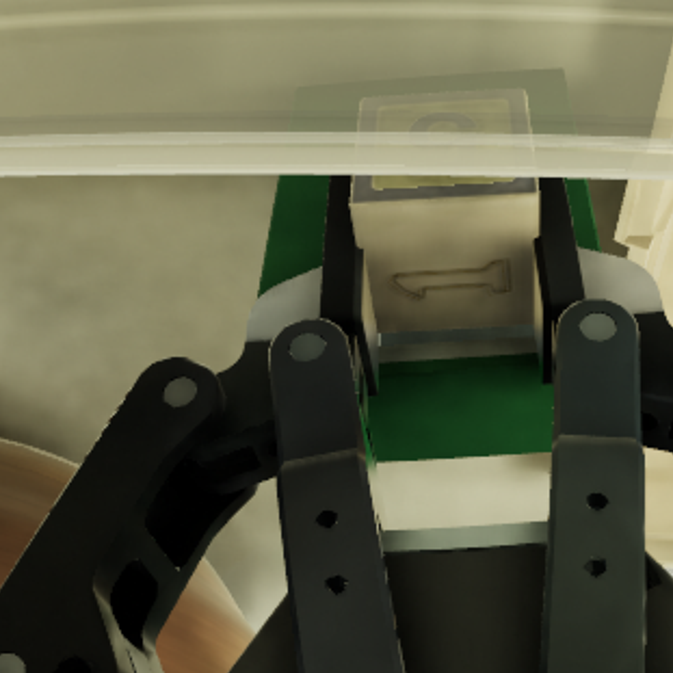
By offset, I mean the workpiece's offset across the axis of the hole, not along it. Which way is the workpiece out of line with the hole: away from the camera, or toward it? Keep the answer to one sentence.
It is out of line toward the camera.
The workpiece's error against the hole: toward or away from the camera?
Toward
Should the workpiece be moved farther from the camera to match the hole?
Yes
